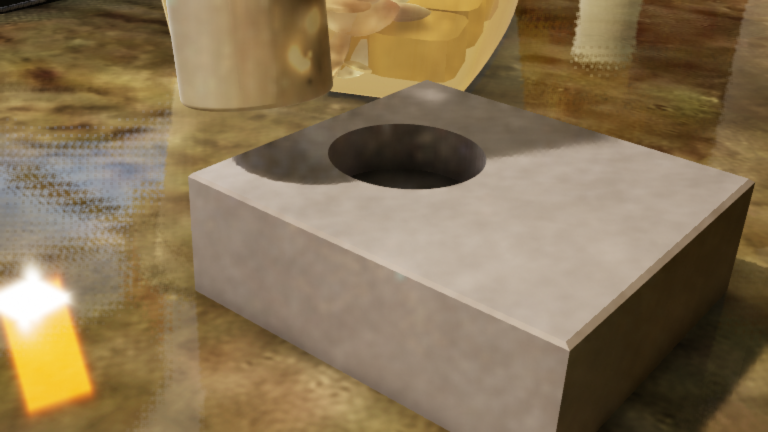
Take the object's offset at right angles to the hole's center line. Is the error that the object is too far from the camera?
No

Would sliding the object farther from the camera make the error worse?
No

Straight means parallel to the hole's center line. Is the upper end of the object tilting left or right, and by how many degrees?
Left, 6.2 degrees

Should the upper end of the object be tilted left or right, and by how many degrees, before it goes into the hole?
Right, 6.2 degrees

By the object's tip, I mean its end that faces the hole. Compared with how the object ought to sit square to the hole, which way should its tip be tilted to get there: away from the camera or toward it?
Away from the camera

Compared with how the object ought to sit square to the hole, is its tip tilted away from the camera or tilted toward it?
Toward it

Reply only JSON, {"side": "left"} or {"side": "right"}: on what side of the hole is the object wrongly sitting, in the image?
{"side": "left"}
